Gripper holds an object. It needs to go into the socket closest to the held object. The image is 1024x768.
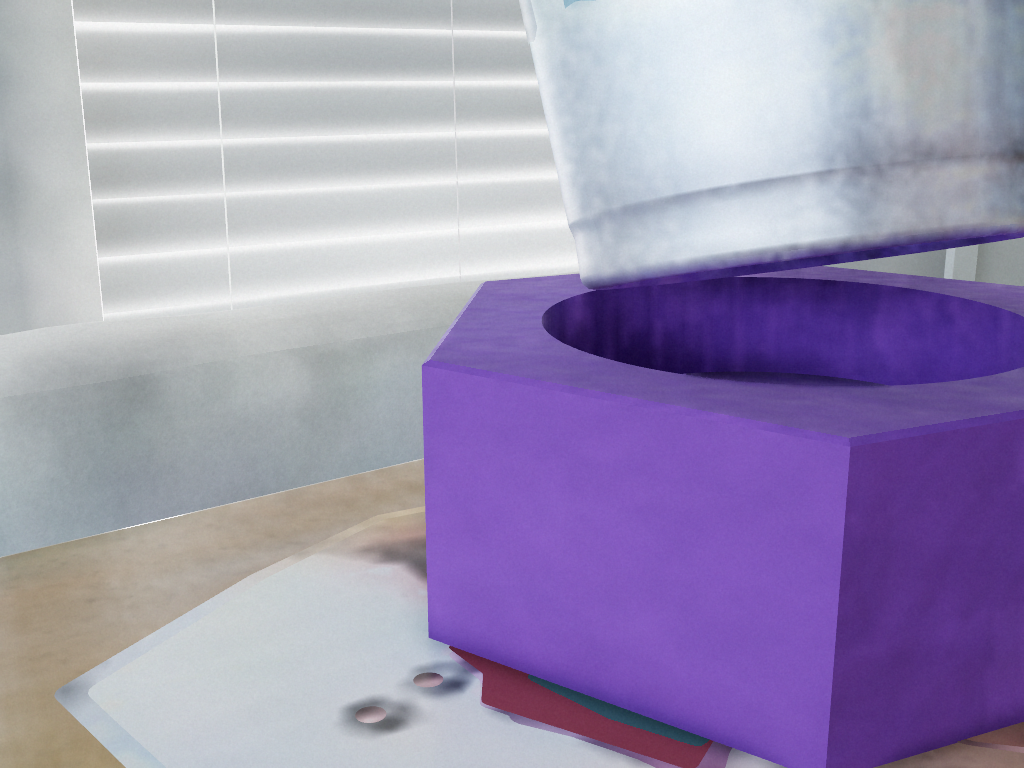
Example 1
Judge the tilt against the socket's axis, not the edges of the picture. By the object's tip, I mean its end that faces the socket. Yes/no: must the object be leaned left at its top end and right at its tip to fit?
no

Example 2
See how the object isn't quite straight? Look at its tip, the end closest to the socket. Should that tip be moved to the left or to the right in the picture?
Left

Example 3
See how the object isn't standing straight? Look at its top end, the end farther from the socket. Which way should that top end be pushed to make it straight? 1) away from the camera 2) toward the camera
2

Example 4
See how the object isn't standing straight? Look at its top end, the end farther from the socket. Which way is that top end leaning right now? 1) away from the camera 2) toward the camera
1
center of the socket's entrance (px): [785, 320]
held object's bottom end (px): [812, 262]
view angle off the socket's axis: 78 degrees
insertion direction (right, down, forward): [0.00, 0.96, 0.27]
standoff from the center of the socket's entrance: 8.6 mm
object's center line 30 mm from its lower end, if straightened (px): [826, 46]
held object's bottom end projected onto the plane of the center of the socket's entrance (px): [809, 320]
